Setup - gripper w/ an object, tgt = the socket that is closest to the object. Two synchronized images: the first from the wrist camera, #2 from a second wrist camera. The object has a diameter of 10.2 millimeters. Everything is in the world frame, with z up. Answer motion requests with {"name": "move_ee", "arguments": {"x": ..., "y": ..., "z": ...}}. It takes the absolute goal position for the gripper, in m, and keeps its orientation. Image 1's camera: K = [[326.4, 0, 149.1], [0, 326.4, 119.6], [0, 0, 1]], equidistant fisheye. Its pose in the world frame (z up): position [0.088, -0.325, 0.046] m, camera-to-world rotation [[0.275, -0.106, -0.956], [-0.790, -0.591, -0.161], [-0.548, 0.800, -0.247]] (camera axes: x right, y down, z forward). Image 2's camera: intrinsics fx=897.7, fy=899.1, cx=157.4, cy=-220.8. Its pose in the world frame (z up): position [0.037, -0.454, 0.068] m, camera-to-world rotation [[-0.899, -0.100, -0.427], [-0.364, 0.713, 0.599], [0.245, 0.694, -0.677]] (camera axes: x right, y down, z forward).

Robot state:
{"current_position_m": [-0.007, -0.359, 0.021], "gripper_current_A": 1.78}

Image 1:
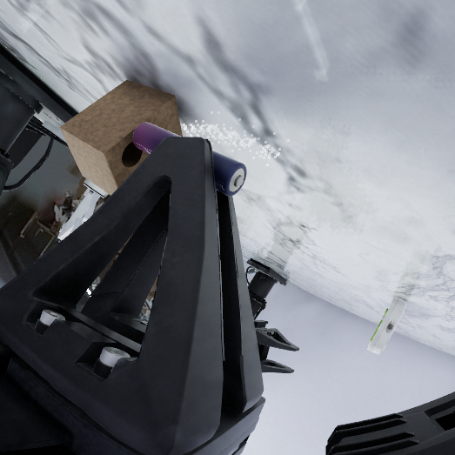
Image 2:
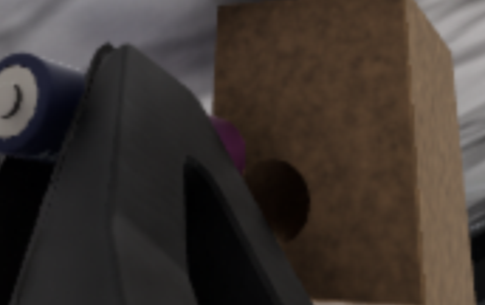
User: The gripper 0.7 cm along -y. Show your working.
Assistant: Now at [-0.007, -0.359, 0.021]
Move by [0.000, -0.007, 0.000]
x: -0.007 + 0.000 = -0.007
y: -0.359 - 0.007 = -0.366
z: 0.021 + 0.000 = 0.021
Answer: {"name": "move_ee", "arguments": {"x": -0.007, "y": -0.366, "z": 0.021}}
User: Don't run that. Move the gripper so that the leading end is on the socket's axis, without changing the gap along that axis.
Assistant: {"name": "move_ee", "arguments": {"x": -0.010, "y": -0.363, "z": 0.028}}
